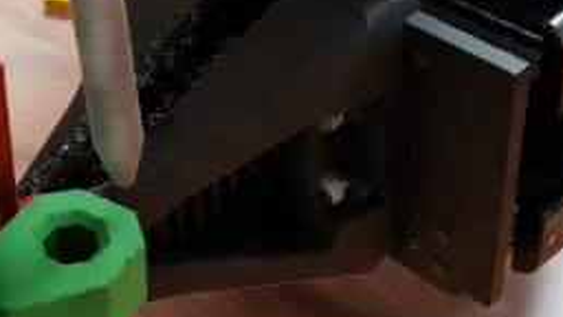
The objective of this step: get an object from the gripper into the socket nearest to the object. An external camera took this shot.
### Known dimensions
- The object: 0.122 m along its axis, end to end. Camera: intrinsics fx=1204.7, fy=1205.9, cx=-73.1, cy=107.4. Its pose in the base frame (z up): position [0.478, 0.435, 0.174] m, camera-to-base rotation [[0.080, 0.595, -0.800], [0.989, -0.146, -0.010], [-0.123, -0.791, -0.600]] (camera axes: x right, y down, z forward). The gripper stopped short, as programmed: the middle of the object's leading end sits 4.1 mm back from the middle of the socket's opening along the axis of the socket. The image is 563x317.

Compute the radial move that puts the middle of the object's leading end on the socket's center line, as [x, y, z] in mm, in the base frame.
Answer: [3.5, -7.4, 0.0]
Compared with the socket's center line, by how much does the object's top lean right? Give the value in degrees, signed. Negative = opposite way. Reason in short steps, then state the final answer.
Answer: Bottom at (124, 183)
20 mm back along its center line: (102, 38)
If it were straight, that would be at (120, 47)
The difference has a component of 16.9 px left
At about 9.03 px/mm, that's 16.9 / 9.03 = 1.9 mm
Its top leans asin(1.9 / 20) = 5° that way, so its bottom points right
So: -5
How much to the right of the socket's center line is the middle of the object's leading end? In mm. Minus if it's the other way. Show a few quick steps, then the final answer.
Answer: Bottom at (124, 183), socket at (70, 236)
Gap along the axis ≈ 4.1 mm
Pushed straight in, it lands at (125, 208)
Its miss has a component of 56.3 px right
Scale that way ≈ 8.28 px/mm
Offset = 56.3 / 8.28 = 6.8 mm
So: +6.8
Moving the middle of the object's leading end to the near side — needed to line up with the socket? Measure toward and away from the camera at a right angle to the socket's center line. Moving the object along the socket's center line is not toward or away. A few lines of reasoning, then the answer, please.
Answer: Bottom at (124, 183), socket at (70, 236)
Gap along the axis ≈ 4.1 mm
Pushed straight in, it lands at (125, 208)
Its miss has a component of 26.2 px to the far side
Scale that way ≈ 5.63 px/mm
Offset = 26.2 / 5.63 = 4.7 mm
So: Yes
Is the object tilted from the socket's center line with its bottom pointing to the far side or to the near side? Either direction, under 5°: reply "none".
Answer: Near side
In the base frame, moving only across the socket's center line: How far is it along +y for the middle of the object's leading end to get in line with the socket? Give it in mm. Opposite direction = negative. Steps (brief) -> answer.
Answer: Move right ≈ -6.8 mm, along [0.16, 0.99, 0.00]
Move to the far side ≈ -4.7 mm, along [-0.99, 0.16, 0.00]
y: -6.8 × 0.99 + -4.7 × 0.16 = -7.5 mm
So: -7.5
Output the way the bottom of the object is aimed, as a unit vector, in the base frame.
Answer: [0.13, 0.07, -0.99]
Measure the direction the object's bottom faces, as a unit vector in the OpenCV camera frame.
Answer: [0.20, 0.85, 0.49]
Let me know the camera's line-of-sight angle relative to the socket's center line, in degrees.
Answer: 46
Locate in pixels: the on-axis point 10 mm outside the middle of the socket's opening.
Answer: (66, 174)
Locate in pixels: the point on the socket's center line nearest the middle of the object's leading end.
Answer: (68, 211)
